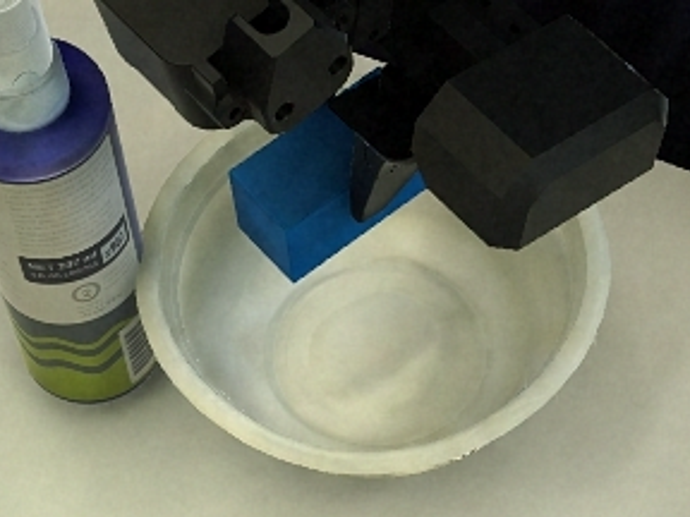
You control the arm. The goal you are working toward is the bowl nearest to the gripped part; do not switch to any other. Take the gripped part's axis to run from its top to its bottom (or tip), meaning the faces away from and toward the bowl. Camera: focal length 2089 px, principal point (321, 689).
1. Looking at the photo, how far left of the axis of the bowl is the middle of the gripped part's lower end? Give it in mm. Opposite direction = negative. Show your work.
Bottom at (338, 203), bowl at (370, 264)
Gap along the axis ≈ 24.6 mm
Pushed straight in, it lands at (342, 248)
Its miss has a component of 26.9 px left
Scale that way ≈ 3.03 px/mm
Offset = 26.9 / 3.03 = 8.9 mm
Answer: 8.9
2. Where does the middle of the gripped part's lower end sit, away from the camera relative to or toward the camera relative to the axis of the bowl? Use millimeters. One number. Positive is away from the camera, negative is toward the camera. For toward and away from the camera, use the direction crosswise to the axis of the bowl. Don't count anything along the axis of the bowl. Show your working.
Bottom at (338, 203), bowl at (370, 264)
Gap along the axis ≈ 24.6 mm
Pushed straight in, it lands at (342, 248)
Its miss has a component of 18.7 px away from the camera
Scale that way ≈ 2.55 px/mm
Offset = 18.7 / 2.55 = 7.3 mm
Answer: 7.3
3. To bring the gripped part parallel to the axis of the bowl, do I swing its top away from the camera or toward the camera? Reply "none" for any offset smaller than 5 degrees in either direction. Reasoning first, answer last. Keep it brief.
Bottom at (338, 203)
20 mm back along its center line: (334, 165)
If it were straight, that would be at (335, 165)
The difference has a component of 0.6 px toward the camera
At about 2.64 px/mm, that's 0.6 / 2.64 = 0.2 mm
Its top leans asin(0.2 / 20) = 1° that way, so its bottom points away from the camera
Answer: none
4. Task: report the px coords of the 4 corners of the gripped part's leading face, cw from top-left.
(237, 227), (382, 124), (440, 180), (293, 285)
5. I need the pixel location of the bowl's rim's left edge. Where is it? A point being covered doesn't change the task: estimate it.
(159, 280)
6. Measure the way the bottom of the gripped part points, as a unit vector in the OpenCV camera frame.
[0.07, 0.37, 0.92]
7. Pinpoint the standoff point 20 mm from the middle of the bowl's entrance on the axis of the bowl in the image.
(368, 228)
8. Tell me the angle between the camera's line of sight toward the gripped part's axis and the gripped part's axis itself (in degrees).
35
